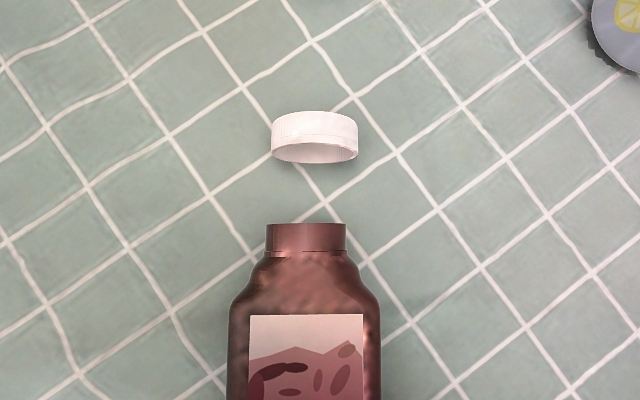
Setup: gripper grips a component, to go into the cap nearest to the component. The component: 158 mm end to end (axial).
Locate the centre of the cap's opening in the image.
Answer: [314, 154]
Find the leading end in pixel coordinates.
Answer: [306, 224]
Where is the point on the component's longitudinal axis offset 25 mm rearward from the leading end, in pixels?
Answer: [306, 280]
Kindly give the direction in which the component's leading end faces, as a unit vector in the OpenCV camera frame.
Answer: [-0.01, -0.99, 0.12]
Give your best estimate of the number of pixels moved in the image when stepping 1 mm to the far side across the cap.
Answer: 0.5
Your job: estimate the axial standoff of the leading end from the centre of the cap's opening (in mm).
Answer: 33 mm
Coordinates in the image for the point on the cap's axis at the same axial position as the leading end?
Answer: [314, 224]
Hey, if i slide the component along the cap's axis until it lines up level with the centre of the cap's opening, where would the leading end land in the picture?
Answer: [306, 153]
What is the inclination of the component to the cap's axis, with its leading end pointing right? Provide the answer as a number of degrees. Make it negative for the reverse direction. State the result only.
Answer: -1
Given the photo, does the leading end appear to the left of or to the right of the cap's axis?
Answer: Left
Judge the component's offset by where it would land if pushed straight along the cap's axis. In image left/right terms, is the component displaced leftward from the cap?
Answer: Yes
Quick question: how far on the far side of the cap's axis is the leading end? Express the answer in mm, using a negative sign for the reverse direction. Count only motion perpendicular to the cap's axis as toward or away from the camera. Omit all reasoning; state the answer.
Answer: -2
